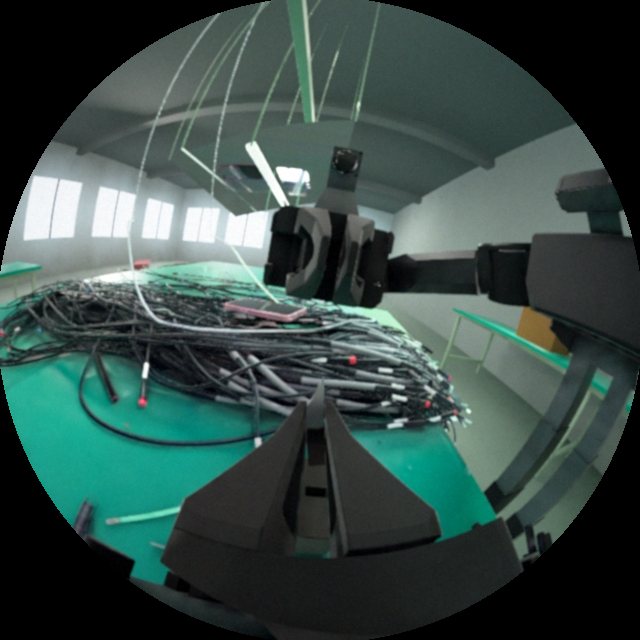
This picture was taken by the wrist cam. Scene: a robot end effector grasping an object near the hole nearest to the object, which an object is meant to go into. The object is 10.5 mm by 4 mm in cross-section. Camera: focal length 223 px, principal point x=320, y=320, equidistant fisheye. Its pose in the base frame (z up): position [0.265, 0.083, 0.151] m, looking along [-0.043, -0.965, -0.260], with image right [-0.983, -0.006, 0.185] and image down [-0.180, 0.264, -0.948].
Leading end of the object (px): x=317, y=464
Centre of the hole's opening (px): x=316, y=492
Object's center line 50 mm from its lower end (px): x=315, y=401
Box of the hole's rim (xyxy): [304, 485, 327, 497]
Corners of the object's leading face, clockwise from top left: x=307, y=462, x=325, y=460, x=326, y=465, x=308, y=467
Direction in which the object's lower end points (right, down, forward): [0.00, 0.95, 0.32]
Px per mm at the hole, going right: 1.6
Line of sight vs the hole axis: 32 degrees
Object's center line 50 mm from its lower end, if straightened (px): x=336, y=399
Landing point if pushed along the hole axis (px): x=310, y=483
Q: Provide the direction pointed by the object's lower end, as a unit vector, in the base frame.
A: [-0.19, -0.06, -0.98]
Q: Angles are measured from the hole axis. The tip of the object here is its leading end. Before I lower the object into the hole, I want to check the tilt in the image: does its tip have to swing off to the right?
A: No
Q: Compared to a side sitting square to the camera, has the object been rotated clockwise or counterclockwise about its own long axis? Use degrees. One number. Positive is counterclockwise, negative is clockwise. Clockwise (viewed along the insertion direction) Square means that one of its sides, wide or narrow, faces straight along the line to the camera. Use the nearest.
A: 5
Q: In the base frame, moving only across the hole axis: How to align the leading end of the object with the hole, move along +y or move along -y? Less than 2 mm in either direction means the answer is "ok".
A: +y
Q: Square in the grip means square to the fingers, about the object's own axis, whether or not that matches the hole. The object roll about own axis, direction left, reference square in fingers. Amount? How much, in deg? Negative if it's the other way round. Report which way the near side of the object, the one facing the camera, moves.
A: -7
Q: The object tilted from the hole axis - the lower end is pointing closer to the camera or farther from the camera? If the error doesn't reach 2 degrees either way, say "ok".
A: Farther
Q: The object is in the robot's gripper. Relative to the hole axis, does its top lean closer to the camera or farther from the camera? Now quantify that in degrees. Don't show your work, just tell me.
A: Closer, 6 degrees
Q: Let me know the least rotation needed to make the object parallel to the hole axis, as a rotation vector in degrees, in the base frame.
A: [4, -11, 0]
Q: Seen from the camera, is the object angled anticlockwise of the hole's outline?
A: Yes
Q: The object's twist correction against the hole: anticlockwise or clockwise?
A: The twist correction is clockwise.
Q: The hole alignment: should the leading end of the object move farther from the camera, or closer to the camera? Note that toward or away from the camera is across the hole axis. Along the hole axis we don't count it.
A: Closer
